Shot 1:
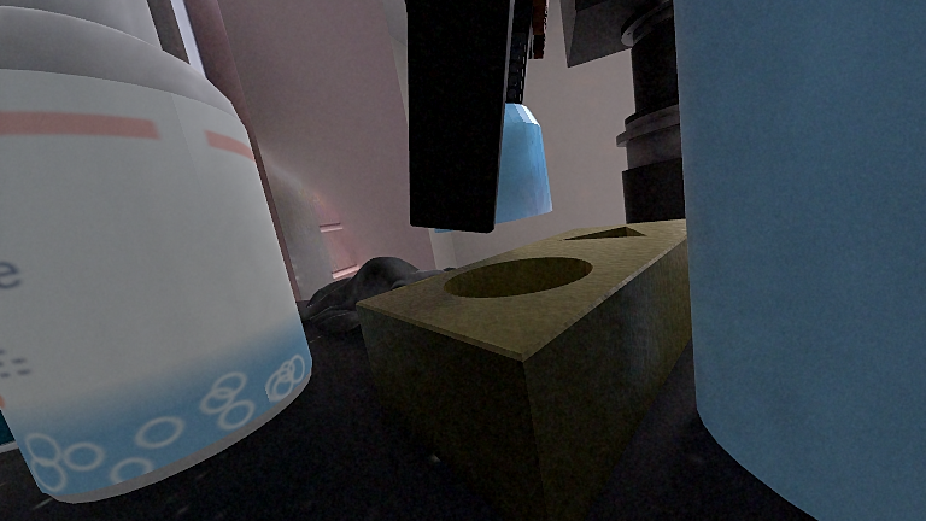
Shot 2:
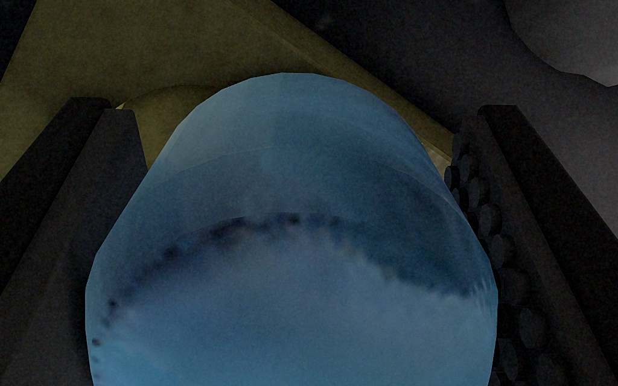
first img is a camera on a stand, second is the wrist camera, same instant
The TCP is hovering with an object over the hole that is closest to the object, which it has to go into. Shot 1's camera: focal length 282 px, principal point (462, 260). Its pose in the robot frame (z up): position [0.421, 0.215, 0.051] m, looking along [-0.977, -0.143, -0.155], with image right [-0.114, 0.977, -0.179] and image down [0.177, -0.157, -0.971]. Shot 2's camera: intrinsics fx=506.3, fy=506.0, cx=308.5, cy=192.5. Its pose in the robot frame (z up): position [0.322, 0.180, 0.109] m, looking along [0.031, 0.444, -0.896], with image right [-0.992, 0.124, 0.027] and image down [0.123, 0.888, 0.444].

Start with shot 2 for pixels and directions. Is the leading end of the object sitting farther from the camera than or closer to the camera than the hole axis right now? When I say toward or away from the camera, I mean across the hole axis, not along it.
Closer

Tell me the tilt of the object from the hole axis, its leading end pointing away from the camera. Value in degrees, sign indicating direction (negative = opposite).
0
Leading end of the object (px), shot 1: (492, 221)
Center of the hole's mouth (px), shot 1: (514, 273)
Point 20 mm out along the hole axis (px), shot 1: (502, 202)
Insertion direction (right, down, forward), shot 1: [0.18, 0.97, 0.16]
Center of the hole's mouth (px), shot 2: (203, 203)
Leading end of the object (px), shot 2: (295, 213)
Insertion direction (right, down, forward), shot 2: [-0.03, -0.44, 0.90]
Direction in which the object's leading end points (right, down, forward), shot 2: [-0.02, -0.44, 0.90]
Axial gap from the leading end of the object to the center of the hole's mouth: 15.0 mm
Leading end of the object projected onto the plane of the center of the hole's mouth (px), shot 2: (294, 169)
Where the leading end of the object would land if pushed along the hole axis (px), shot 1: (499, 264)

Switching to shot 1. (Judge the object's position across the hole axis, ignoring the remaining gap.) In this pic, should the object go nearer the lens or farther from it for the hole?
Nearer

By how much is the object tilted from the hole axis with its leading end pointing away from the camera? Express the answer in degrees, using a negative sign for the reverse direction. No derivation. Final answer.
+1
